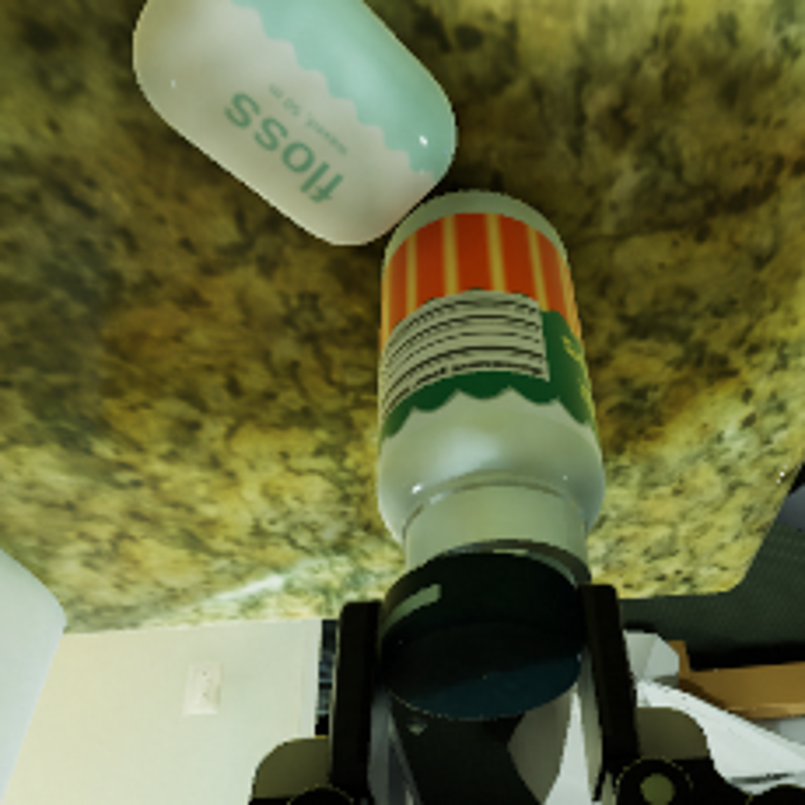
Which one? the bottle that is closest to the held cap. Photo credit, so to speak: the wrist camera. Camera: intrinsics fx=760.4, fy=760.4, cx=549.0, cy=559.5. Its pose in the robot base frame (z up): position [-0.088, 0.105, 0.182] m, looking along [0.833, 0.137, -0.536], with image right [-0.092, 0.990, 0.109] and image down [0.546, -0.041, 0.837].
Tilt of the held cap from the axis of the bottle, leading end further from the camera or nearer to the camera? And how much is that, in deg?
further, 5.8°
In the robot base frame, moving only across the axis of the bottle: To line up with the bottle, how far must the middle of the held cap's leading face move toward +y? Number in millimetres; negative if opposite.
4
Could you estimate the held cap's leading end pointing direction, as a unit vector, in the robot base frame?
[0.10, 0.02, -0.99]
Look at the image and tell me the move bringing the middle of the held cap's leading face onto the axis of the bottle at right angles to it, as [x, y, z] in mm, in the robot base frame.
[-2.4, 4.0, 0.0]
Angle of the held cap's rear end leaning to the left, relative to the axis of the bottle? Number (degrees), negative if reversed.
1.0
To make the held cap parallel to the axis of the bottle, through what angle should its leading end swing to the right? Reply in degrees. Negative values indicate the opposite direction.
-1.0
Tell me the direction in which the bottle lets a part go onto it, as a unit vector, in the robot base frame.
[0.00, 0.00, -1.00]
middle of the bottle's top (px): (500, 592)
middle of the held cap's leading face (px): (481, 612)
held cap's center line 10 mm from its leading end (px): (483, 654)
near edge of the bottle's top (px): (497, 539)
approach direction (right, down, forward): [-0.11, -0.84, 0.54]
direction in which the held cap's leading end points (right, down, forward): [-0.09, -0.78, 0.62]
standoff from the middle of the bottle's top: 3 mm
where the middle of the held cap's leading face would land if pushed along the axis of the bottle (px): (480, 599)
